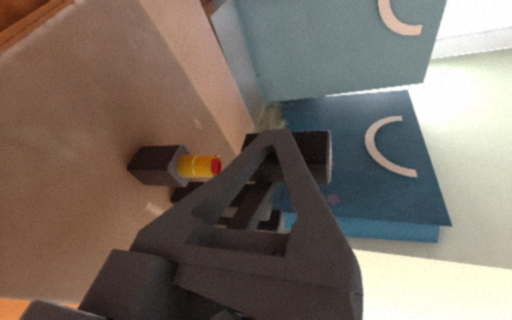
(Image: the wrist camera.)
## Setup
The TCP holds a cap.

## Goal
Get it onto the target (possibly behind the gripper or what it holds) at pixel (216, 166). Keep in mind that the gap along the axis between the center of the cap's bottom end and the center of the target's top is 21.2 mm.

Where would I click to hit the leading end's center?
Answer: (248, 157)
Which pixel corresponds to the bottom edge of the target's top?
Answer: (216, 177)
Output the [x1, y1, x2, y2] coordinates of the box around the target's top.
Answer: [210, 155, 221, 177]
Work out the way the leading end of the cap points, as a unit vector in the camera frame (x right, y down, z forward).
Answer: [-0.93, -0.01, 0.36]
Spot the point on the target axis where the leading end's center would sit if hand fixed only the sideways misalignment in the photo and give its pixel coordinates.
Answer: (248, 166)
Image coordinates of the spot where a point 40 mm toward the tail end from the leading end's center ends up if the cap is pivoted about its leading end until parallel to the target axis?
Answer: (322, 156)
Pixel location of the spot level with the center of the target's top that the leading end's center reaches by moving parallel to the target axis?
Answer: (215, 157)
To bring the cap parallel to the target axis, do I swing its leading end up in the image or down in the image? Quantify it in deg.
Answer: Down, 1°
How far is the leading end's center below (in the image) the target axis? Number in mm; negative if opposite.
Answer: -5.0
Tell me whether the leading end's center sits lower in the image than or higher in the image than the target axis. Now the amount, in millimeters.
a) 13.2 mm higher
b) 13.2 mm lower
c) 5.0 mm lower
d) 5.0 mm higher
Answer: d
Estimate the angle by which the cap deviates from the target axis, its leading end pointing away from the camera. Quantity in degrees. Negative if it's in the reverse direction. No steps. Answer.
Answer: 0
